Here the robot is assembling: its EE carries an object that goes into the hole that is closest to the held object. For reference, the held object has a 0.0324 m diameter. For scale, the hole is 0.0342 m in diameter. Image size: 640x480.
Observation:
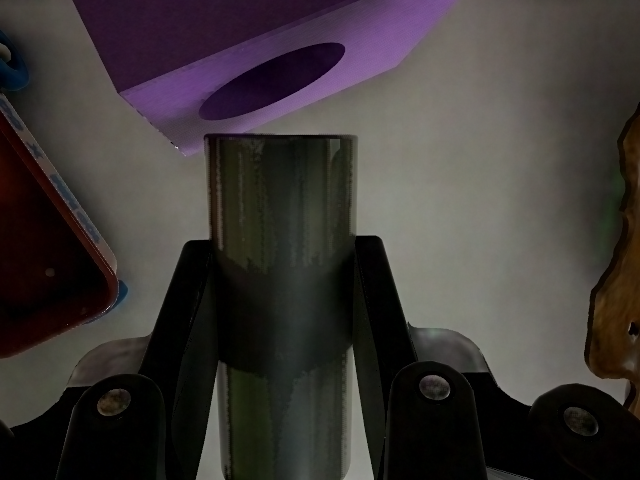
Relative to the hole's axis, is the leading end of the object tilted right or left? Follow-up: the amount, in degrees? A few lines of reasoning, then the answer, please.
Leading end at x=282, y=133
50 mm back along its center line: x=285, y=350
If it were straight, that would be at x=376, y=342
The difference has a component of 89.4 px left
At about 4.34 px/mm, that's 89.4 / 4.34 = 20.6 mm
Its back end leans asin(20.6 / 50) = 24° that way, so its leading end points right
=> 24 degrees right
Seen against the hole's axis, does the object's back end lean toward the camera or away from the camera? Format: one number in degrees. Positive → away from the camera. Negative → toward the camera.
8
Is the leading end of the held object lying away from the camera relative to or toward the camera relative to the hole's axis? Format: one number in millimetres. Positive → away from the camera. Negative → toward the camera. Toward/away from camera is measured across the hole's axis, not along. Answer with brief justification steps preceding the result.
Leading end at x=282, y=133, hole at x=272, y=84
Gap along the axis ≈ 10.6 mm
Pushed straight in, it lands at x=260, y=86
Its miss has a component of 3.2 px toward the camera
Scale that way ≈ 1.19 px/mm
Offset = 3.2 / 1.19 = 2.7 mm
=> -2.7
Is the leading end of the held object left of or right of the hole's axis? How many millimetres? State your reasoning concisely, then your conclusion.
Leading end at x=282, y=133, hole at x=272, y=84
Gap along the axis ≈ 10.6 mm
Pushed straight in, it lands at x=260, y=86
Its miss has a component of 11.7 px left
Scale that way ≈ 4.71 px/mm
Offset = 11.7 / 4.71 = 2.5 mm
=> 2.5 mm left
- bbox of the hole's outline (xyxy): [198, 42, 345, 120]
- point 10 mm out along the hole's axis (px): x=292, y=128
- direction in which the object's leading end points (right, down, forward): [0.00, -0.97, -0.23]
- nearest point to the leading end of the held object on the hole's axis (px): x=293, y=130
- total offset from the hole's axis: 3.6 mm
